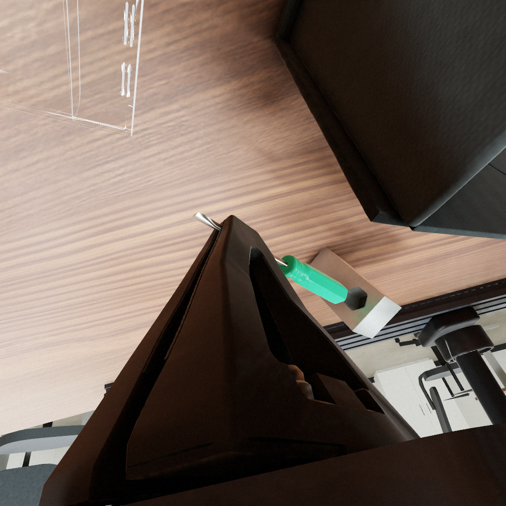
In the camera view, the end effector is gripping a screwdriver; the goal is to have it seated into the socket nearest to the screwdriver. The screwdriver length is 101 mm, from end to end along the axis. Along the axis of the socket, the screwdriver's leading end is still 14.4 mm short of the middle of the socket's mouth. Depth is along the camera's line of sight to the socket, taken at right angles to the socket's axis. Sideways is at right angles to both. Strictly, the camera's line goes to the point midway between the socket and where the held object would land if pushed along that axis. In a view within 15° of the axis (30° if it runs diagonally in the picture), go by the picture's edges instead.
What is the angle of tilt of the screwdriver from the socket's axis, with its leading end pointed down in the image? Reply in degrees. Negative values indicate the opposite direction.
0
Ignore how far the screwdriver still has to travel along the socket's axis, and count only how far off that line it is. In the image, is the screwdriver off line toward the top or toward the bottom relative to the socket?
Toward the bottom
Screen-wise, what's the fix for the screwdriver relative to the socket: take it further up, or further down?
Take it further up on the screen.
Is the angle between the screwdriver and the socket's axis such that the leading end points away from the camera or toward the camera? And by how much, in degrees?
0°
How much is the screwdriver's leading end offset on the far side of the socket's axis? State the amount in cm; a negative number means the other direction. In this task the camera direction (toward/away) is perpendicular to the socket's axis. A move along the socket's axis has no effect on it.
0.17
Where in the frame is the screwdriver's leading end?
(339, 294)
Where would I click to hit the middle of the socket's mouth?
(355, 298)
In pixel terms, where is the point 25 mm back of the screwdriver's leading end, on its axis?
(316, 281)
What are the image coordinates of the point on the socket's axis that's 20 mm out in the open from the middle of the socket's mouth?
(339, 289)
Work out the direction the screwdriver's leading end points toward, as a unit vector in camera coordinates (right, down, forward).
[0.65, 0.35, 0.68]
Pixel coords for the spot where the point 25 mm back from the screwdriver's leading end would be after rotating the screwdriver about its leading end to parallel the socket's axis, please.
(316, 282)
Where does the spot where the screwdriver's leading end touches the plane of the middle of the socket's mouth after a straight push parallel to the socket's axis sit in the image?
(350, 300)
